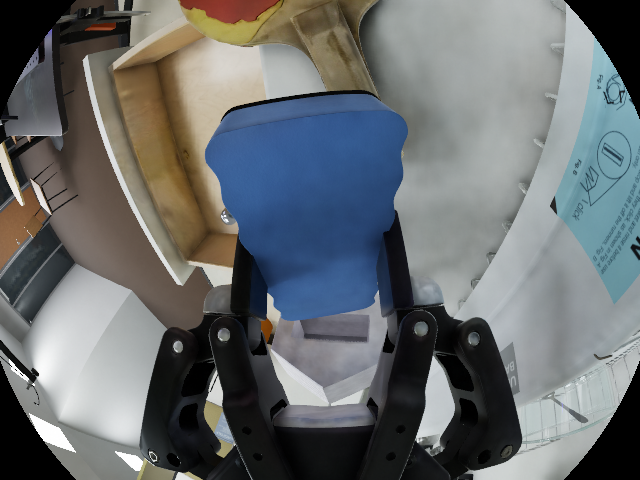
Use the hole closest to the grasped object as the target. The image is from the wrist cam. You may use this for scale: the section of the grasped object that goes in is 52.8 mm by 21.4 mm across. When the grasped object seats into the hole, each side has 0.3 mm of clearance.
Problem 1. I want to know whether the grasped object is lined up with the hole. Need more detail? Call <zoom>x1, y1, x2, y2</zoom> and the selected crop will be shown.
<zoom>190, 40, 550, 400</zoom>
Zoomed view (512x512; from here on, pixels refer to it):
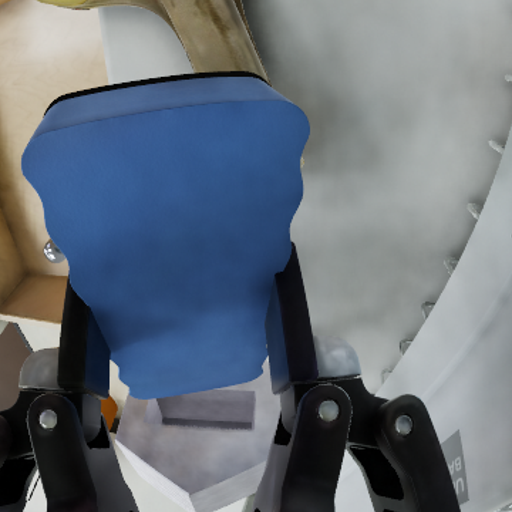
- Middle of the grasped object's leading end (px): (194,369)

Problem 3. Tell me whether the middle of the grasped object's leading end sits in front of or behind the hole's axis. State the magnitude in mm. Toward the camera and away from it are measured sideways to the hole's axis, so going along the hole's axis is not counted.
0 mm
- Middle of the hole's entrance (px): (200,407)

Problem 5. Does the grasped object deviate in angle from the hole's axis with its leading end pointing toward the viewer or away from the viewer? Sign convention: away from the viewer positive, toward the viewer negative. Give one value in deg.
8.8

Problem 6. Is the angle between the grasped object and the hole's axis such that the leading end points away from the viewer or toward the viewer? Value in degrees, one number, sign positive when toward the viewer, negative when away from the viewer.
-8.8
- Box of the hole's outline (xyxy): [143, 385, 256, 430]
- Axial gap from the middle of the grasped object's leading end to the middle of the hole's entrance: 33 mm

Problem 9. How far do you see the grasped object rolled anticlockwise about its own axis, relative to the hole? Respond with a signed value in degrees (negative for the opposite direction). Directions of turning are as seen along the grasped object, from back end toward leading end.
15.7

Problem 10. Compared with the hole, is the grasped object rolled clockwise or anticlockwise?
Anticlockwise
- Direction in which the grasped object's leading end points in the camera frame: [0.08, 0.66, 0.75]
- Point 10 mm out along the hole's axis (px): (199,397)
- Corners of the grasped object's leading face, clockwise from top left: (137,355), (242,337), (255,381), (141,401)
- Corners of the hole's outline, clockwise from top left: (151,385), (256,390), (255,430), (143,422)

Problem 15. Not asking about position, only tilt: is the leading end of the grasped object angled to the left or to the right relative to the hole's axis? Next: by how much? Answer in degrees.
Left, 0.6°
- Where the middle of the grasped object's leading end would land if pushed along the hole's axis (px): (200,407)
